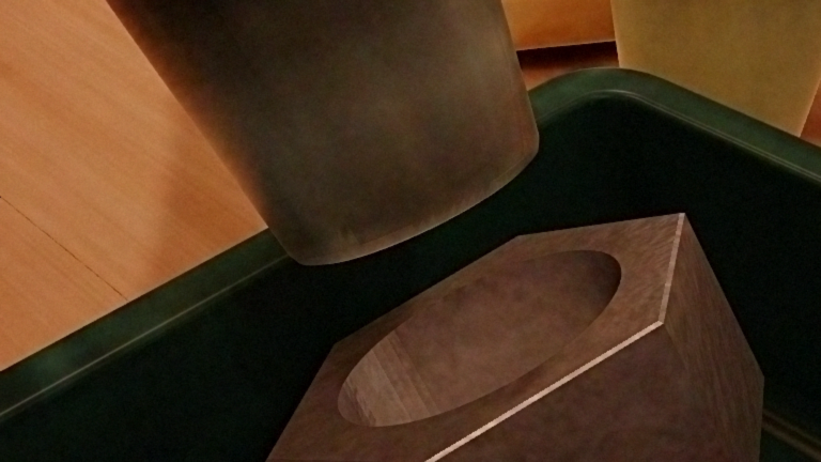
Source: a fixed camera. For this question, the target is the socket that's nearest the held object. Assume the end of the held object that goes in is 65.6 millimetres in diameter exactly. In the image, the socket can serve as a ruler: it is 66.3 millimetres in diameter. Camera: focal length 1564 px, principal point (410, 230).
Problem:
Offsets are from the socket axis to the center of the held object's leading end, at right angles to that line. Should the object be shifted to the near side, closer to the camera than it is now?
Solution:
No
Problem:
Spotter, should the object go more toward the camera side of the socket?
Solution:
No
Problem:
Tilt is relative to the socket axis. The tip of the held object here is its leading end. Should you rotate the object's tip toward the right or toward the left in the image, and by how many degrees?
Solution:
Toward the right, 2°
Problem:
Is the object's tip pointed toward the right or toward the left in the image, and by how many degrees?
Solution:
Toward the left, 2°
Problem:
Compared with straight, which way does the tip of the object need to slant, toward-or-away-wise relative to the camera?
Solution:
Away from the camera
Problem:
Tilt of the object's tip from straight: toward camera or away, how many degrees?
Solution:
Toward, 3°
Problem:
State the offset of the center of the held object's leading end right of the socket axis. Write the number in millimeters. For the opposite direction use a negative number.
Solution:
2.0
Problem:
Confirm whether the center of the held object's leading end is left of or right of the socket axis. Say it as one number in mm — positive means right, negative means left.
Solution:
2.0
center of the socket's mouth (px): (476, 333)
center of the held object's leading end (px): (418, 204)
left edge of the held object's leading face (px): (296, 263)
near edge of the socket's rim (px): (504, 386)
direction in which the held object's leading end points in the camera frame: [0.43, 0.88, 0.22]
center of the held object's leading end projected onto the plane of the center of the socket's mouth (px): (487, 332)
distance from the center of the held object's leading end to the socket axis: 3.1 mm
